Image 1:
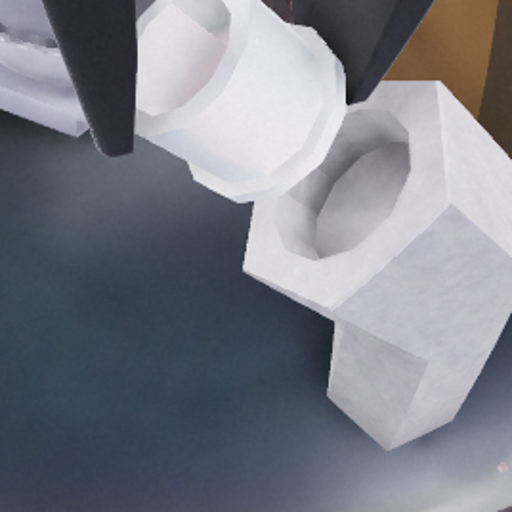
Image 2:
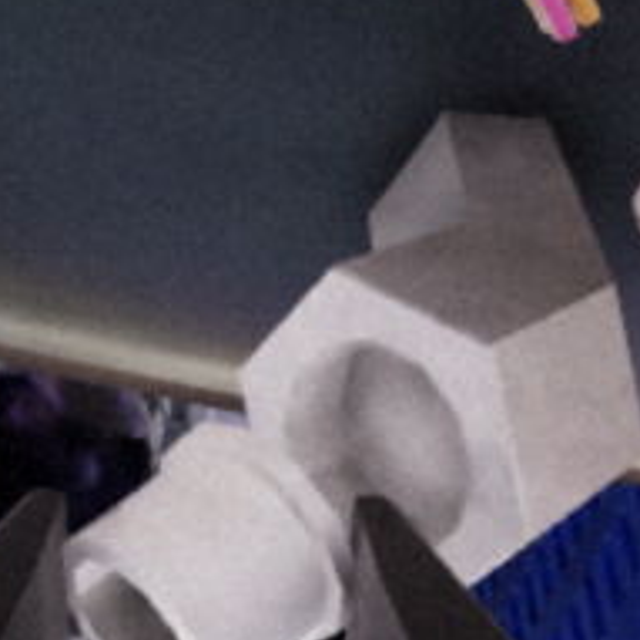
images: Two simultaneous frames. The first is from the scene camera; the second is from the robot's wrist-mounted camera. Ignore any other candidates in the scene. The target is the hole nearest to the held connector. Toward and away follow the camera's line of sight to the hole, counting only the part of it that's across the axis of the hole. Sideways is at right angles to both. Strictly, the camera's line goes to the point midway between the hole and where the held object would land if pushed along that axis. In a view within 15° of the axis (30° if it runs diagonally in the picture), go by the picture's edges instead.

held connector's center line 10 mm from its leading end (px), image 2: (189, 588)
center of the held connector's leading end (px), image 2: (264, 529)
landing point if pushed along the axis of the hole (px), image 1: (349, 179)
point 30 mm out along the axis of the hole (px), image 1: (189, 64)
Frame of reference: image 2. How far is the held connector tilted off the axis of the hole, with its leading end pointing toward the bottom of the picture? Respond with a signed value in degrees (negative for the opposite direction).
-10
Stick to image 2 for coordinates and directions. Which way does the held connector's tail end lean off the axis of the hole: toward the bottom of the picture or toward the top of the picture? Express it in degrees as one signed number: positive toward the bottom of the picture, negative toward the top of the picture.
10
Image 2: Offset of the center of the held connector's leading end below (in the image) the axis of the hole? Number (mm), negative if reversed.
2
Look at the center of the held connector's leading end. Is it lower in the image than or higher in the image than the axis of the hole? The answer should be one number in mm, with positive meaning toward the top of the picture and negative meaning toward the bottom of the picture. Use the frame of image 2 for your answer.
-2
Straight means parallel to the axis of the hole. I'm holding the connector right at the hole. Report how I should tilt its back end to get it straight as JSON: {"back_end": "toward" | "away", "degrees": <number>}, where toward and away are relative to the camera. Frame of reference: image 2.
{"back_end": "toward", "degrees": 11}
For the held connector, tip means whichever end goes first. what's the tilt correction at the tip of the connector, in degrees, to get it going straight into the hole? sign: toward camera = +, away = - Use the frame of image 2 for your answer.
-11°
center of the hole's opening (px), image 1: (339, 181)
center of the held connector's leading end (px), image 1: (265, 113)
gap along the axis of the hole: 18 mm
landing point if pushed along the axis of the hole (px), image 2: (380, 469)
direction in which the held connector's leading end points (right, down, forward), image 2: [0.70, -0.38, 0.61]
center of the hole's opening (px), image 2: (372, 452)
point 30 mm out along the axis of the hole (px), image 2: (167, 553)
